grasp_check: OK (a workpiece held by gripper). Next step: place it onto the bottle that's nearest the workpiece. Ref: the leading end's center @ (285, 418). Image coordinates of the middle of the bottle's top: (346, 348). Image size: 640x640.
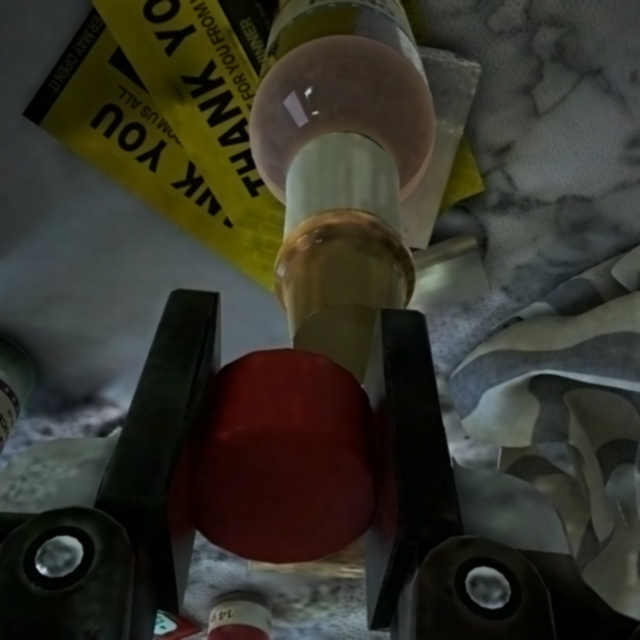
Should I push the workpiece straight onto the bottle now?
No. Swing the workpiece's tail end 5 degrees away from the viewer, pivoting on its leading end. Shift the workpiece 8.8 mm to the right and 6.2 mm away from the viewer. Then push it straight on.
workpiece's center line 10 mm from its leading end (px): (281, 472)
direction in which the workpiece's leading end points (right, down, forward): [0.01, -0.55, 0.83]
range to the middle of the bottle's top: 11.6 cm
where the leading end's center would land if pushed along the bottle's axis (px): (292, 317)
